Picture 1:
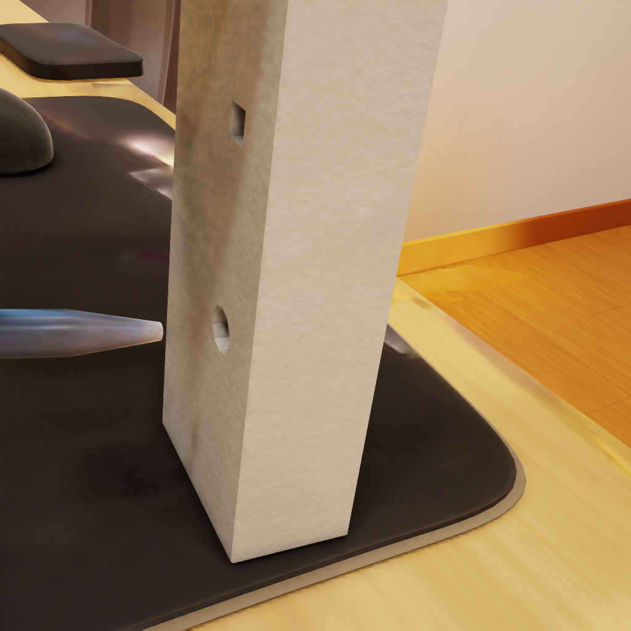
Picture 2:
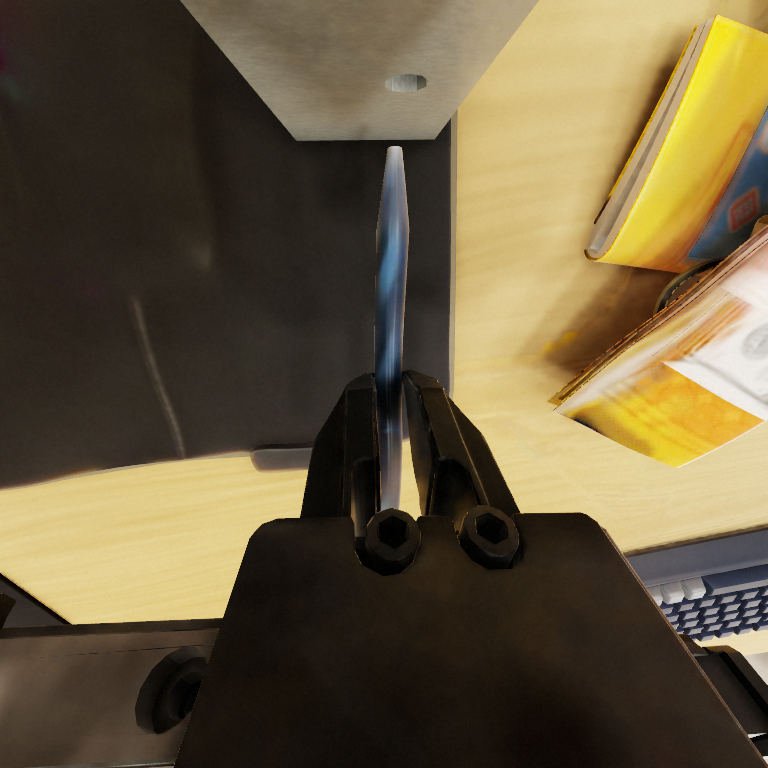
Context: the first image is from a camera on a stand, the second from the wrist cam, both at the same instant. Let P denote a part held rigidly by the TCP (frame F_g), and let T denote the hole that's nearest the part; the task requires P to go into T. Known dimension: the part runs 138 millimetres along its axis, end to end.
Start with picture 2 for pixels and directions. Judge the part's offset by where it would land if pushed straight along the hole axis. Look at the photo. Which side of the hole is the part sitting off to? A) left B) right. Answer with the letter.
A
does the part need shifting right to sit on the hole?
yes
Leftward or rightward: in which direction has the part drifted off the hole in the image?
Leftward
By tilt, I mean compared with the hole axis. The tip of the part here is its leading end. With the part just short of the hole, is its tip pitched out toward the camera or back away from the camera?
Back away from the camera
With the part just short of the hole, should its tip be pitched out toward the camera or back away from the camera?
Out toward the camera
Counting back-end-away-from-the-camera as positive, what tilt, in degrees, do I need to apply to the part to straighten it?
6 degrees
